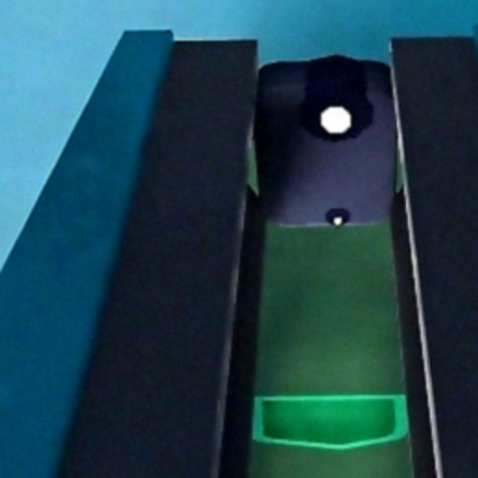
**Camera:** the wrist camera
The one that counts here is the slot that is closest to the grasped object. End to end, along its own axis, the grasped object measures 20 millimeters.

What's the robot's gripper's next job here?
Swing the grasped object's tail end 10.5° away from the camera, pivoting on its leading end. Then guide it straight in.
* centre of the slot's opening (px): (328, 422)
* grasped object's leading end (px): (327, 215)
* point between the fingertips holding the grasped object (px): (326, 147)
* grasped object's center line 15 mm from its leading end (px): (326, 105)
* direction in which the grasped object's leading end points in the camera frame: [-0.02, 0.71, 0.70]
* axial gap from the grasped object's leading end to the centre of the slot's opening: 29.5 mm
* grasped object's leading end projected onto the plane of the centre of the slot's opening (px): (326, 424)
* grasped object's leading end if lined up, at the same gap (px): (330, 213)
